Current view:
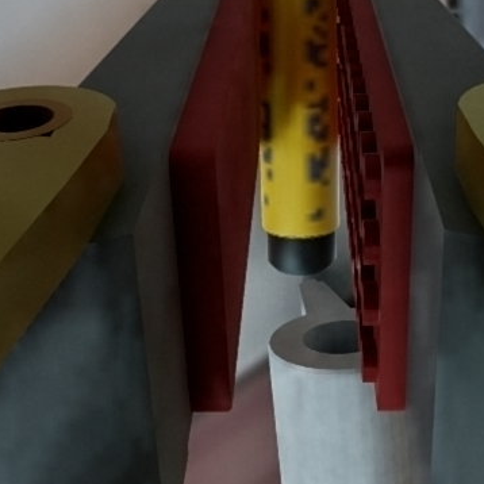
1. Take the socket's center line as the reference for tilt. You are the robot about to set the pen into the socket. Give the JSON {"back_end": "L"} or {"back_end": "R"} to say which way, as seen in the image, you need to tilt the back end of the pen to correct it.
{"back_end": "L"}
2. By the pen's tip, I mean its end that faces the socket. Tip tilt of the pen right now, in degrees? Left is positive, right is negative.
+4°
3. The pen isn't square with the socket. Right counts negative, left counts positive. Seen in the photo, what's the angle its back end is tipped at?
-4°
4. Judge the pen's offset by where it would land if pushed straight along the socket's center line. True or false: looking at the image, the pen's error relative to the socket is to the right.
False
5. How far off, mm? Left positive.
5 mm
